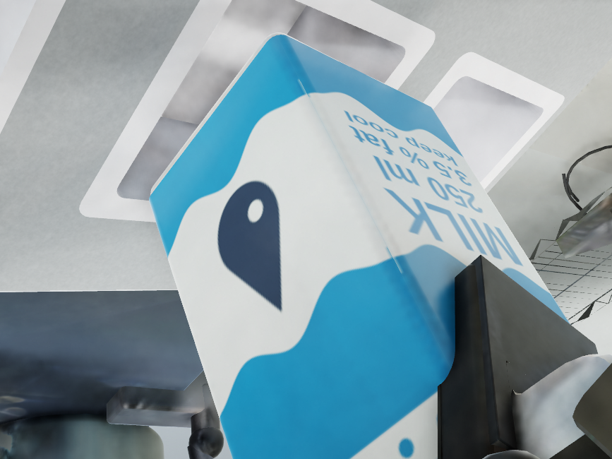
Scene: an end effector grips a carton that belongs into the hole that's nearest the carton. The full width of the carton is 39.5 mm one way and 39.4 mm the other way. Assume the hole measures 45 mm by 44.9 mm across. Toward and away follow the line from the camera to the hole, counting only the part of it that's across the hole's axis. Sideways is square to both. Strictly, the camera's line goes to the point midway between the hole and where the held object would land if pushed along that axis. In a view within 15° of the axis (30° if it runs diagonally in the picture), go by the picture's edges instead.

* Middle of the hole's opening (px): (268, 119)
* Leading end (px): (288, 145)
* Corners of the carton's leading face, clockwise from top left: (268, 21), (426, 100), (303, 233), (143, 192)
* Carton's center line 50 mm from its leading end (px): (401, 378)
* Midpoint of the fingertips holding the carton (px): (411, 391)
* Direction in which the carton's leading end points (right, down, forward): [-0.36, -0.77, 0.53]
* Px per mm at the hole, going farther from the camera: 3.4
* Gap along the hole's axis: 7.4 mm
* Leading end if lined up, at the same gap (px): (288, 145)
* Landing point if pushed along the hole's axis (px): (268, 118)
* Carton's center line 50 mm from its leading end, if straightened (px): (454, 361)
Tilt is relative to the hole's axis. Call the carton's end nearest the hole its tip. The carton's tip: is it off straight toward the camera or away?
Away, by 7.4°.
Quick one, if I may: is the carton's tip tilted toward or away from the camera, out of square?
Away
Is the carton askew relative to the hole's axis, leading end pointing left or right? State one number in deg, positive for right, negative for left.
8.8
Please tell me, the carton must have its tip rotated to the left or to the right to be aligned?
To the left.
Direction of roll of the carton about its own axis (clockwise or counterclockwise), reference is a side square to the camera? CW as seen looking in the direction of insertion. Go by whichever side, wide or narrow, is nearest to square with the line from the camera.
Counterclockwise
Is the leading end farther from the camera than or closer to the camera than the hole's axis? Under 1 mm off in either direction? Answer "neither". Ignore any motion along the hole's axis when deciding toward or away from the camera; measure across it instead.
neither
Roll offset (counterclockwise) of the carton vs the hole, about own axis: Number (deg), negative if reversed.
-0.4
